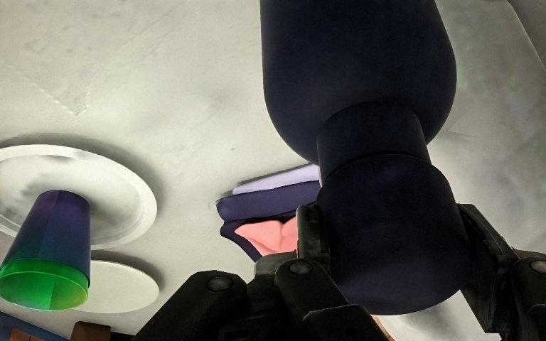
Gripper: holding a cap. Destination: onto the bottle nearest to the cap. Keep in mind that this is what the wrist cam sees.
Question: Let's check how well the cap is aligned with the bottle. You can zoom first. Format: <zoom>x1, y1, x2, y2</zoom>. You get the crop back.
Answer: <zoom>260, 70, 470, 280</zoom>
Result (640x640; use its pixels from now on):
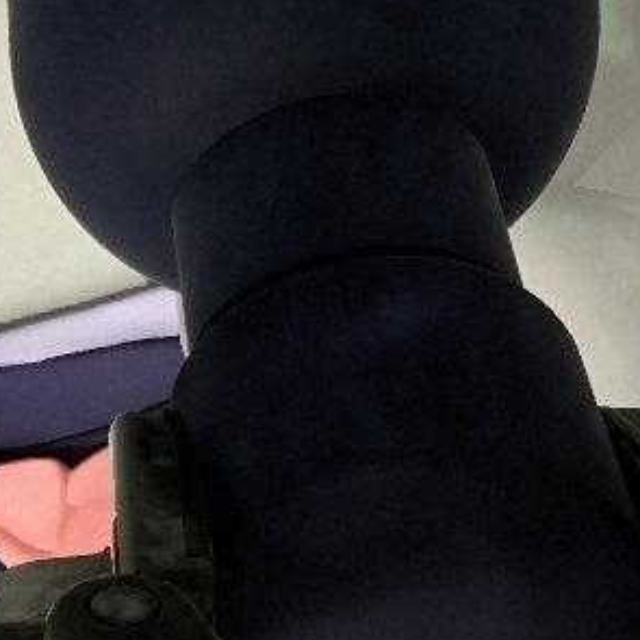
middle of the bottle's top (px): [359, 354]
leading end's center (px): [371, 407]
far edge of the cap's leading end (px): [397, 536]
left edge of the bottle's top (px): [191, 385]
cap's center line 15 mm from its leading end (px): [394, 518]
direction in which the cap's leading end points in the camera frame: [0.00, -0.67, 0.74]
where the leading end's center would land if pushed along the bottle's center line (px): [358, 342]
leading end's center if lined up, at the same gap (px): [372, 419]

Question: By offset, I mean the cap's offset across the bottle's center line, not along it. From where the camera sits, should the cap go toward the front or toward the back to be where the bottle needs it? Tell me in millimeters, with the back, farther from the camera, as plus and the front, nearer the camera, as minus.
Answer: +2.3 mm

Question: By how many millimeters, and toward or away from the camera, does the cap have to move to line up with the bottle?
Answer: 2.3 mm away from the camera.

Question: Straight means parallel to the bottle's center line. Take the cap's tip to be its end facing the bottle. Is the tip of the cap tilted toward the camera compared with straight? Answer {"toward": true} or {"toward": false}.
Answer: {"toward": false}

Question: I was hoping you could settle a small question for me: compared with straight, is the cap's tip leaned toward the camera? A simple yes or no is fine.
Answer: No
